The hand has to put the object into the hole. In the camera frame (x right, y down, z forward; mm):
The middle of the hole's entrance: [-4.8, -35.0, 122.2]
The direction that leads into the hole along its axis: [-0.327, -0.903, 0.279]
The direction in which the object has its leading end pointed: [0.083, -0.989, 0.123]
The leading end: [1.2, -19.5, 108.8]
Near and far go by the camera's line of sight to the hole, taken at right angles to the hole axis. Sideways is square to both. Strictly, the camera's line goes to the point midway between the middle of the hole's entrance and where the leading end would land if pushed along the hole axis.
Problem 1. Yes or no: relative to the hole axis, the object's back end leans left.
Yes

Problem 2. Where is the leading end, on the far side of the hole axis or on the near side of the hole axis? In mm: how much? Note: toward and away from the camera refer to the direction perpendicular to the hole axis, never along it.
8.1 mm to the near side

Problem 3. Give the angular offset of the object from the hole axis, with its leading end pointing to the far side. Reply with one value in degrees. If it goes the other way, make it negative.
-7
